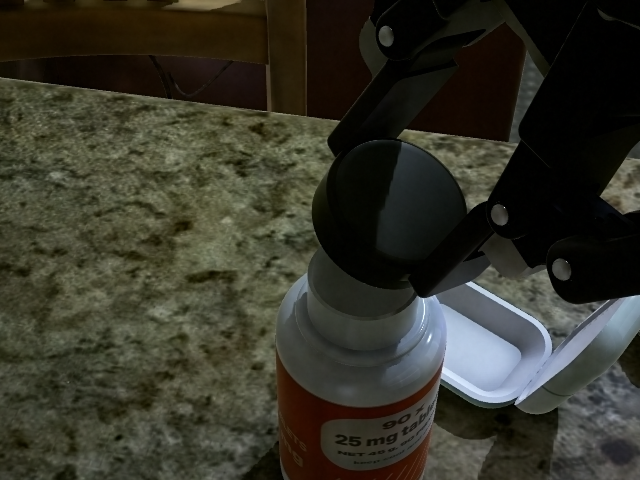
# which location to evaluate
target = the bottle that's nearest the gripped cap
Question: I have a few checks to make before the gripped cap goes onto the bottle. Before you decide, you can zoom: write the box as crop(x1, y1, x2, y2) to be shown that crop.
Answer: crop(230, 170, 500, 440)
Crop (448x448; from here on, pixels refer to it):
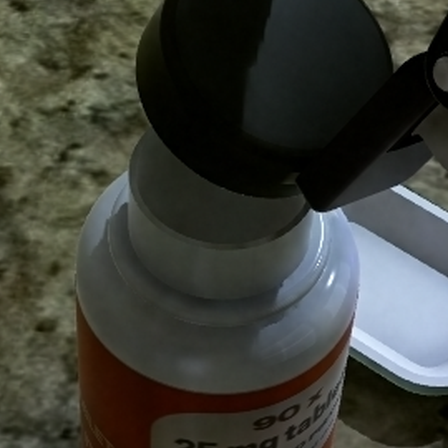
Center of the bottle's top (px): (222, 173)
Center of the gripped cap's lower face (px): (249, 90)
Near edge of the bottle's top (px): (216, 250)
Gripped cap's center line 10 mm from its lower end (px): (272, 60)
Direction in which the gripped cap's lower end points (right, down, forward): [-0.33, 0.47, 0.82]
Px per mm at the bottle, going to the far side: 4.7
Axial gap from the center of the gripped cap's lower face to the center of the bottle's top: 12 mm
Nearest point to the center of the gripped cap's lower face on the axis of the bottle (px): (225, 127)
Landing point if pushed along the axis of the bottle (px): (245, 137)
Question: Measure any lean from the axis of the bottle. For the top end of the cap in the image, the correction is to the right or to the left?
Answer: left
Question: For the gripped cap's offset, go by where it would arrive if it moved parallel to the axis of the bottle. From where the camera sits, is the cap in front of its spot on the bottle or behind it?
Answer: behind
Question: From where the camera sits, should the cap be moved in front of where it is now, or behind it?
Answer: in front
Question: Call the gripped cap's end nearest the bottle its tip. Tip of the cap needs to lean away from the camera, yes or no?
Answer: No
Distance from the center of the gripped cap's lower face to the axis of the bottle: 9 mm
